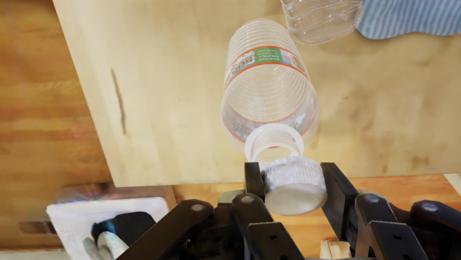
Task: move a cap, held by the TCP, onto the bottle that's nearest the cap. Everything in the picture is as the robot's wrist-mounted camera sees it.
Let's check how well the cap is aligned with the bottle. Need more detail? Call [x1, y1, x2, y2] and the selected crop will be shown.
[210, 100, 330, 220]
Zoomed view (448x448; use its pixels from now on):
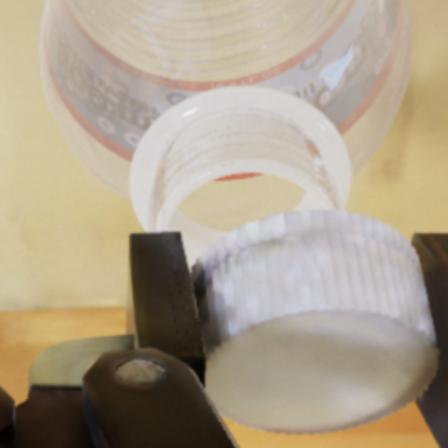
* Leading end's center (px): (301, 279)
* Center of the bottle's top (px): (247, 241)
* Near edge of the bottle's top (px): (234, 164)
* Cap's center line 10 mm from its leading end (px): (312, 345)
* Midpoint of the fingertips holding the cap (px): (291, 299)
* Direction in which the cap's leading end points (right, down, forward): [-0.01, -0.73, 0.69]
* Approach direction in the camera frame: [0.04, -0.51, 0.86]
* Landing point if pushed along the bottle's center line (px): (296, 247)
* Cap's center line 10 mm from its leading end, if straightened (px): (310, 330)
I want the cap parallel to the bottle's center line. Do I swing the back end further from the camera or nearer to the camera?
Nearer
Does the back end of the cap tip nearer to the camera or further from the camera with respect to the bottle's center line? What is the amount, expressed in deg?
16.2 degrees further
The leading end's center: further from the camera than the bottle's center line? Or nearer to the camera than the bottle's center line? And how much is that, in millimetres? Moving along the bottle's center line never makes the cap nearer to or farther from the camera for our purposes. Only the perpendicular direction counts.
2.1 mm further
